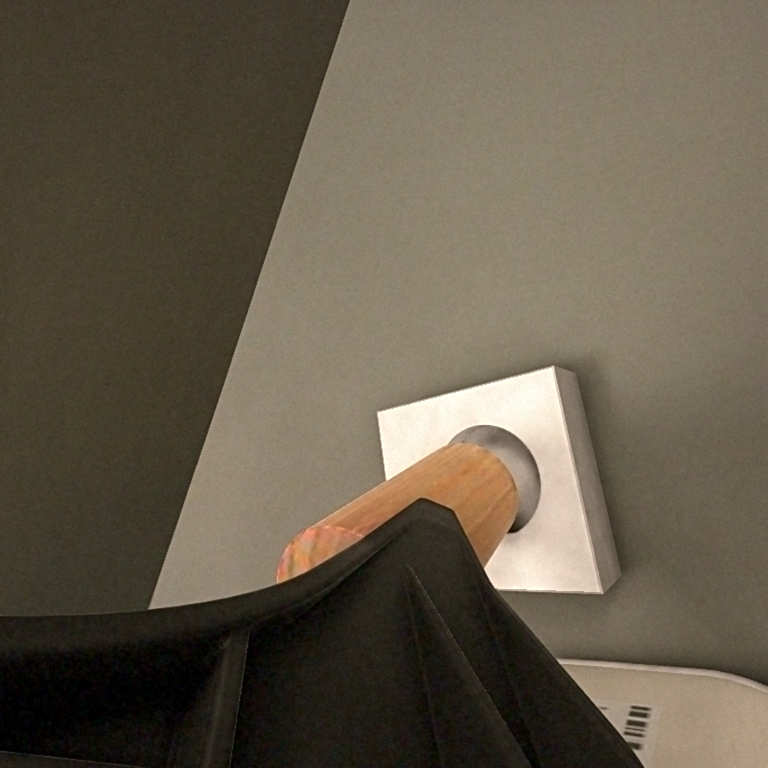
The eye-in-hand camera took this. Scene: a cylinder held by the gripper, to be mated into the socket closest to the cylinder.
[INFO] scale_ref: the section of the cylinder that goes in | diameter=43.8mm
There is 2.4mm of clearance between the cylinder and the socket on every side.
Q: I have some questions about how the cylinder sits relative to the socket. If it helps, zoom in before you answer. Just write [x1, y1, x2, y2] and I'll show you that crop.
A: [360, 420, 600, 660]
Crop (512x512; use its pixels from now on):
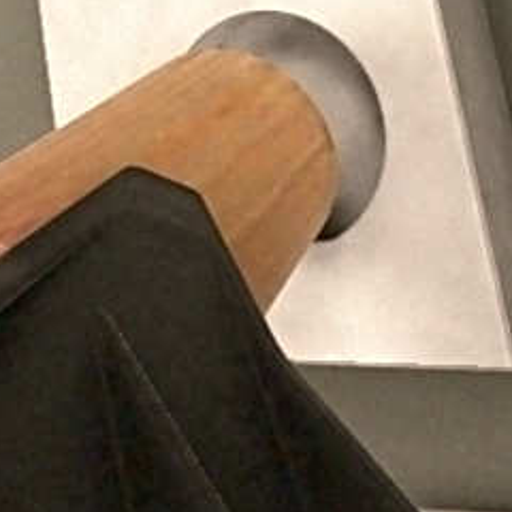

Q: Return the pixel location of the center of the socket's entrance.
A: (267, 129)

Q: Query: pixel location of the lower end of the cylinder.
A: (226, 156)

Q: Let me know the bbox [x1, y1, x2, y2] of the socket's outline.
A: [166, 10, 385, 252]

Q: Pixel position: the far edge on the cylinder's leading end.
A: (132, 176)

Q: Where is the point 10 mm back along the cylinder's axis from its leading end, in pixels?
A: (209, 173)

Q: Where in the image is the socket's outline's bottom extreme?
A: (296, 253)

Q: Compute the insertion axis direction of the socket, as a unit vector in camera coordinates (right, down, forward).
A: [0.63, 0.08, 0.78]

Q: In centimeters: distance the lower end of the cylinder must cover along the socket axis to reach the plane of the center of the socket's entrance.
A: 0.9 cm

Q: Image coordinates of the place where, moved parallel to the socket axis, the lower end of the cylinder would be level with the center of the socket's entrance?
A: (248, 151)

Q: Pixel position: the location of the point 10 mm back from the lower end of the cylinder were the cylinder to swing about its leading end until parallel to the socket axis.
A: (200, 161)

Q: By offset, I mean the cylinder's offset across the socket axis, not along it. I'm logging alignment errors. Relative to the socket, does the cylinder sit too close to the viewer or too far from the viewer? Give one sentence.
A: It sits too far from the viewer.

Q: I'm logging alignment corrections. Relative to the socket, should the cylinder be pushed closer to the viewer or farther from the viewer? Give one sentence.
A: It should be pushed closer to the viewer.

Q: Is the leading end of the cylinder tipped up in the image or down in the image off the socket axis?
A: up

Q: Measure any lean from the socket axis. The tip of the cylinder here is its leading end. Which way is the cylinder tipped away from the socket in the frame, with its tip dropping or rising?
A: rising

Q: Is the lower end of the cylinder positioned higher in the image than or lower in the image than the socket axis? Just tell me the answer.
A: lower

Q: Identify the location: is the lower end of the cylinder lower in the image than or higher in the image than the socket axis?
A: lower

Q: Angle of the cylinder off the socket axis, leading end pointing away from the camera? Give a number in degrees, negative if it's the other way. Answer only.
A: 6

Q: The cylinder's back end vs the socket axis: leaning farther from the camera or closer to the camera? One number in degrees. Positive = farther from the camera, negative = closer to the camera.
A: -6
